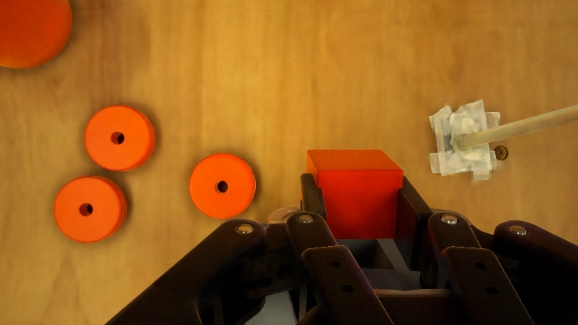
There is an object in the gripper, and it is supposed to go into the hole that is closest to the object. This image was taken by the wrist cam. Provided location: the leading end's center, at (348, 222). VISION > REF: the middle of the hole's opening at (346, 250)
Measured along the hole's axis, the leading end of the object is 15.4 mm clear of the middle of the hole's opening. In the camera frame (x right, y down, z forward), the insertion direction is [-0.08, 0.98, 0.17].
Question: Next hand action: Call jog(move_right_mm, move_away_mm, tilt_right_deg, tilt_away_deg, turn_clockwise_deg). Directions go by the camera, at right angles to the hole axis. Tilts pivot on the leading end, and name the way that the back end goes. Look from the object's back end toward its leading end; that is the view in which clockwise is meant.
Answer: jog(0.2, 7.5, 3, 6, 2)
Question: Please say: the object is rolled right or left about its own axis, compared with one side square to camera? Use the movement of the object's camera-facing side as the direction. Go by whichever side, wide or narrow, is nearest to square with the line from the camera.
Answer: Right
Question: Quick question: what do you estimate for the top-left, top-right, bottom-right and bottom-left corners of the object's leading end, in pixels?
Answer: (305, 208), (377, 207), (400, 239), (313, 240)
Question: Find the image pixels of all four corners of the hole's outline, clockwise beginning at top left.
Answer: (303, 234), (376, 238), (397, 270), (309, 264)
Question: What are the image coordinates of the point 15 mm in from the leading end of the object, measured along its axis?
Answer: (350, 189)
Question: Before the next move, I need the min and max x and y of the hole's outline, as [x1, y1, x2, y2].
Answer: [303, 234, 397, 270]
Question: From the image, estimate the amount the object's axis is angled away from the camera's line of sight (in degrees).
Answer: 66°
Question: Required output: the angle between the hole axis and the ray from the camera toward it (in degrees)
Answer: 69°
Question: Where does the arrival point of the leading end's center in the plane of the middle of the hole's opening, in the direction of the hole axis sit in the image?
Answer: (344, 256)
